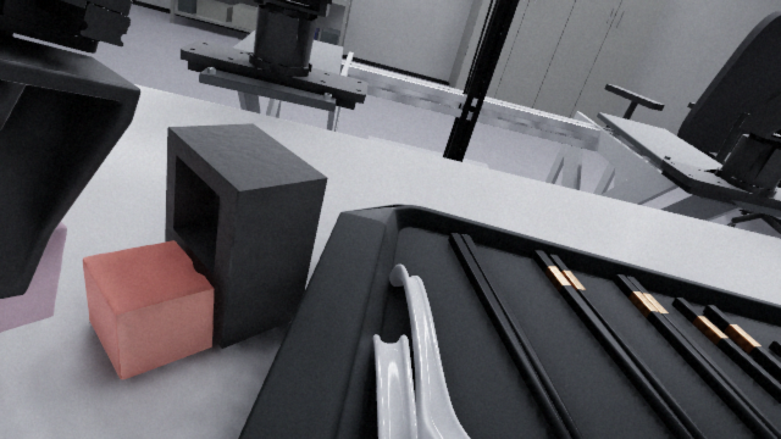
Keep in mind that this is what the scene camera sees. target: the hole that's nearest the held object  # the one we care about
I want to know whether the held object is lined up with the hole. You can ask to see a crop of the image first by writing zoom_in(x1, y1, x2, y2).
zoom_in(0, 30, 360, 390)
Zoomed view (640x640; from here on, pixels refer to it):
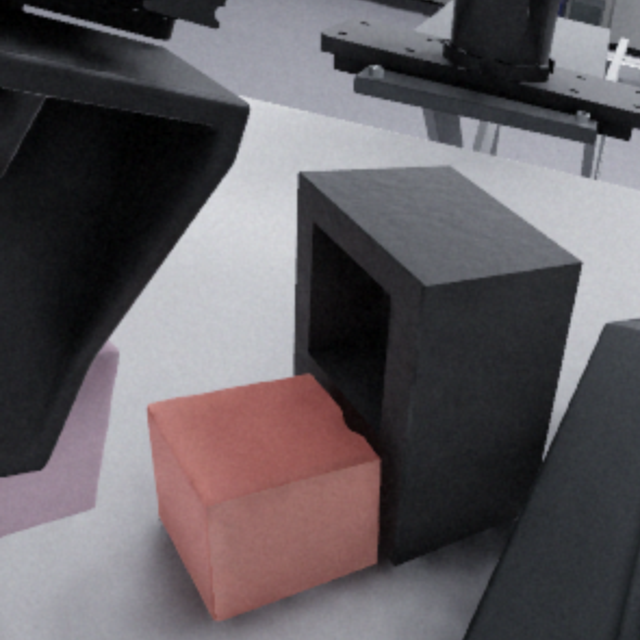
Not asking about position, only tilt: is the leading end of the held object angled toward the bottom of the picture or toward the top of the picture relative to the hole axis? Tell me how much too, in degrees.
Down, 1°
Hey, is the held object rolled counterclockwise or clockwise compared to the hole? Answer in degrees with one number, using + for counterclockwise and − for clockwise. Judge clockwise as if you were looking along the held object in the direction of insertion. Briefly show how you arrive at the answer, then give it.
Across its leading end, its midline runs from (46, 456) to (67, 298)
Matched to the hole, that would run from (48, 458) to (65, 296)
So it's rolled about 2° clockwise
=> -2
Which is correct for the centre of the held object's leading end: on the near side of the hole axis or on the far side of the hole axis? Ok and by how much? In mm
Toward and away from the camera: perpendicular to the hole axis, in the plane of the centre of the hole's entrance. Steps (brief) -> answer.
Leading end at (56, 380), hole at (345, 327)
Gap along the axis ≈ 52.6 mm
Pushed straight in, it lands at (346, 328)
Its miss has a component of 0.7 px to the near side
Scale that way ≈ 1.83 px/mm
Offset = 0.7 / 1.83 = 0.4 mm
=> Near side, 0.4 mm
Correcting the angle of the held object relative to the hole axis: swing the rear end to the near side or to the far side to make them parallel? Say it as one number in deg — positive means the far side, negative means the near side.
16
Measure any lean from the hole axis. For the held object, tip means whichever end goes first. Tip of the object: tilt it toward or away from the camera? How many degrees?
Toward, 16°
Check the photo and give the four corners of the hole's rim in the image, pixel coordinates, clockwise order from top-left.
(312, 220), (391, 296), (379, 437), (308, 353)
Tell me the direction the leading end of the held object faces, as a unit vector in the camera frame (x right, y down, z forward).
[0.47, -0.15, 0.87]
